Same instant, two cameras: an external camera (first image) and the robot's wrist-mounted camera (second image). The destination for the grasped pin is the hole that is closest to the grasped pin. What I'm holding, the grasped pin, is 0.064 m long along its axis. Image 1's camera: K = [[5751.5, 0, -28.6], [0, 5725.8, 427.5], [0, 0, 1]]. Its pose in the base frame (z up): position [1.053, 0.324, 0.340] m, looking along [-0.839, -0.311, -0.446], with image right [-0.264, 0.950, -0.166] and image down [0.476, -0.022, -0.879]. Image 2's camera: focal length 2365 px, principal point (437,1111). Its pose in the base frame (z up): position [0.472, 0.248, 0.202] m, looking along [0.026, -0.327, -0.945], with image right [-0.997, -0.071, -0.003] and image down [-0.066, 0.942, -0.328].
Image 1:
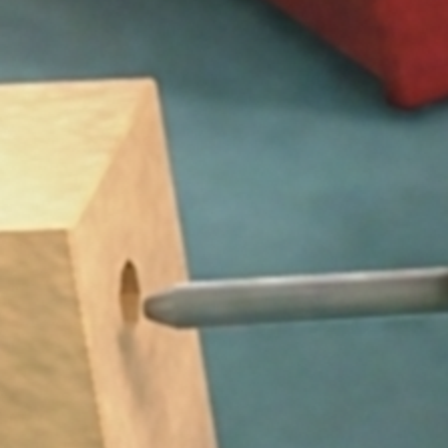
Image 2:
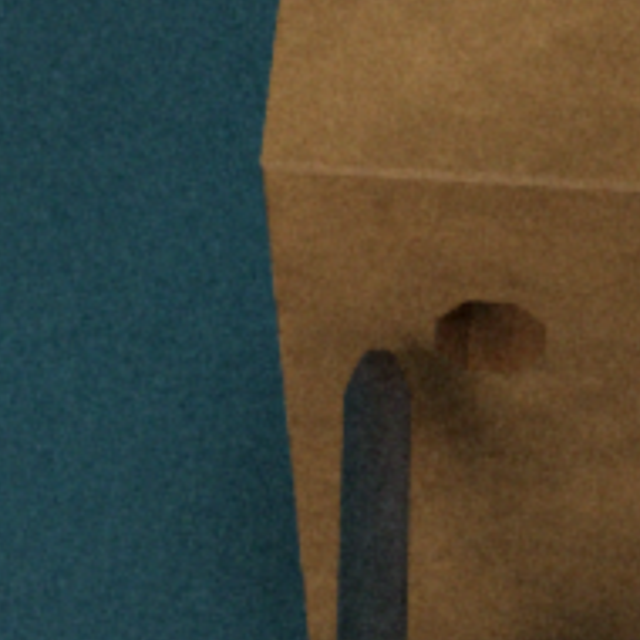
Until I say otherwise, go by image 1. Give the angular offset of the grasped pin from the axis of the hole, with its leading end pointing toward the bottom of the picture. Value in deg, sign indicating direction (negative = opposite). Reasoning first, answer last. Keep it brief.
Leading end at (144,308)
30 mm back along its center line: (400,294)
If it were straight, that would be at (397,301)
The difference has a component of 6.7 px toward the top of the picture
At about 8.75 px/mm, that's 6.7 / 8.75 = 0.8 mm
Its back end leans asin(0.8 / 30) = 2° that way, so its leading end points toward the bottom of the picture
Final answer: 2

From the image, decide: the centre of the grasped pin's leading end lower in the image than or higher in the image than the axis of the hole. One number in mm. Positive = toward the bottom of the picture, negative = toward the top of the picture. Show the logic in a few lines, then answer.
Leading end at (144,308), hole at (129,296)
Gap along the axis ≈ 4.1 mm
Pushed straight in, it lands at (109,309)
Its miss has a component of 12.8 px toward the bottom of the picture
Scale that way ≈ 8.57 px/mm
Offset = 12.8 / 8.57 = 1.5 mm
Final answer: 1.5

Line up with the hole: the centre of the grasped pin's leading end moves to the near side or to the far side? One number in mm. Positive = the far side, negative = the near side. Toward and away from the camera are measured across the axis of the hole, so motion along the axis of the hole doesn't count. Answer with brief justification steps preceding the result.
Image 1: leading end at (144,308), hole at (129,296)
Image 2: leading end at (378,356), hole at (490,337)
Let g be the gap along the axis, d the offset away from image 1's camera, and s the offset downward in image 1
s ≈ 1.5 mm
In image 1 it looks 1.6 mm out along the axis: 0.96 g + 0.28 d = 1.6
In image 2 it looks -8.2 mm across the axis (right is positive): 0.91 d - 0.42 s = -8.2
Solving: g = 4.1 mm, d = -8.3 mm
Final answer: 8.3
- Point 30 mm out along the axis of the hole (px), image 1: (379,289)
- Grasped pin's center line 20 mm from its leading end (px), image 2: (373,589)
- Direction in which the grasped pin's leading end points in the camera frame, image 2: [0.01, -0.94, 0.33]
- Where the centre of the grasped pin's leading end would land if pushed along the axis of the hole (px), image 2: (383,310)

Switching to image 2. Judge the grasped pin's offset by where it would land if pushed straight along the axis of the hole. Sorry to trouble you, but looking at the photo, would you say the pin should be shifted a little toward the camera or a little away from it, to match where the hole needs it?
away
